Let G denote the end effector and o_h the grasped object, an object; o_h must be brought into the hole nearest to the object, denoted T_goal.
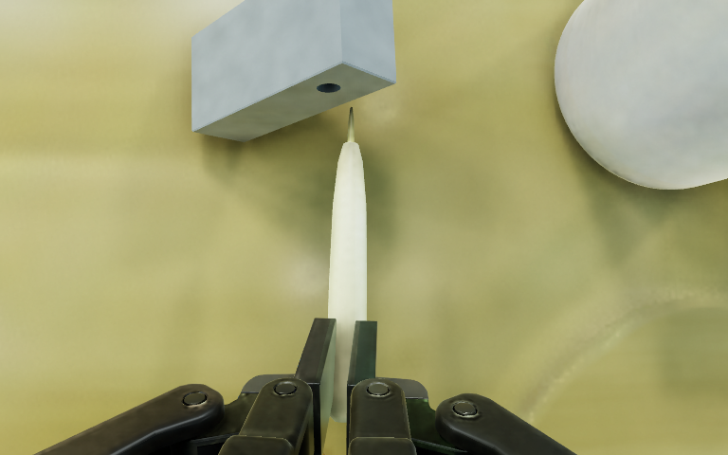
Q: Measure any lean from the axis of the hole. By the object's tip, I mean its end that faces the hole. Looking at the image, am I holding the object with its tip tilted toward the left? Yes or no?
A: No
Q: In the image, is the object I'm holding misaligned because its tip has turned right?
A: Yes
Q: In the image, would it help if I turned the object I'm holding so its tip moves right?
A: No
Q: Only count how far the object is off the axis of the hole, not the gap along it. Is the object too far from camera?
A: Yes
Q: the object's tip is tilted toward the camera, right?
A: no
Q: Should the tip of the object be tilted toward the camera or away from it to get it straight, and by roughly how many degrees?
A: Toward the camera, 10.0°
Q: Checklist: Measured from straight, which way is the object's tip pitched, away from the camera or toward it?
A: The tip is pitched 10.0° away from the camera.
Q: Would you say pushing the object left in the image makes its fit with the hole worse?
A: No
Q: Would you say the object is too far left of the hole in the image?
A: No
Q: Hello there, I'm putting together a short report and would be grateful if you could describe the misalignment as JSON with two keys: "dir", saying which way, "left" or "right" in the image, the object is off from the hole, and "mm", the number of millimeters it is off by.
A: {"dir": "right", "mm": 7.6}
